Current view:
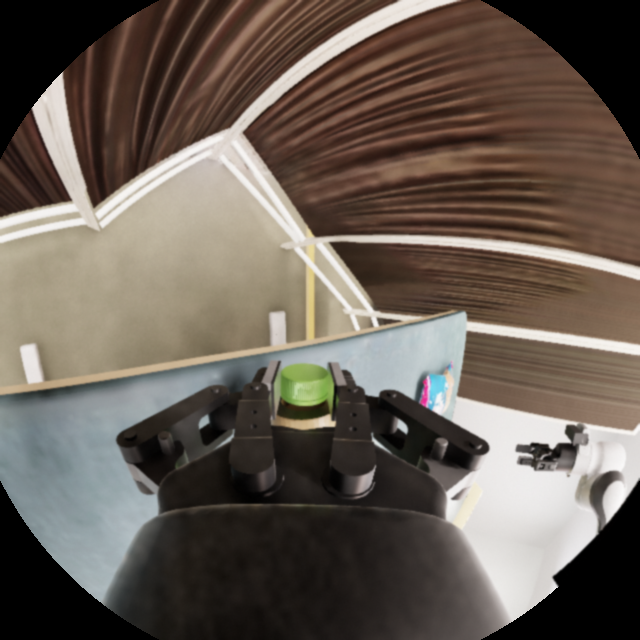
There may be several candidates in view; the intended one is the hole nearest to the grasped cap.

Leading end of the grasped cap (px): (304, 393)
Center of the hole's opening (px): (304, 399)
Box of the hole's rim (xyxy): [281, 388, 328, 411]
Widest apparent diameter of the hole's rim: 47 px
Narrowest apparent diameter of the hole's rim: 22 px
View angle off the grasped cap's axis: 61°
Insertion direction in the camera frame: [0.05, 0.98, 0.19]
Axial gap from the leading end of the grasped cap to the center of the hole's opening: 6.3 mm
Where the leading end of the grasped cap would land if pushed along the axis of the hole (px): (305, 402)
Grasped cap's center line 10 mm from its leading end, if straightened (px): (303, 379)
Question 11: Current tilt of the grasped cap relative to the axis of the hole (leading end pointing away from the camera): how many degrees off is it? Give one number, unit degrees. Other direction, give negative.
1
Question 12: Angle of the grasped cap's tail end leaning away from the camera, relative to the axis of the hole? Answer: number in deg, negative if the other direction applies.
-1
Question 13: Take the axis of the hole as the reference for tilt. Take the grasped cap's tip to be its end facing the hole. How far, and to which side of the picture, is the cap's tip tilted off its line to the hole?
5° to the left
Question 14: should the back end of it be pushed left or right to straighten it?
left
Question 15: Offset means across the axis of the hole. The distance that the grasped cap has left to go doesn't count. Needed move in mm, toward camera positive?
-4.7 mm
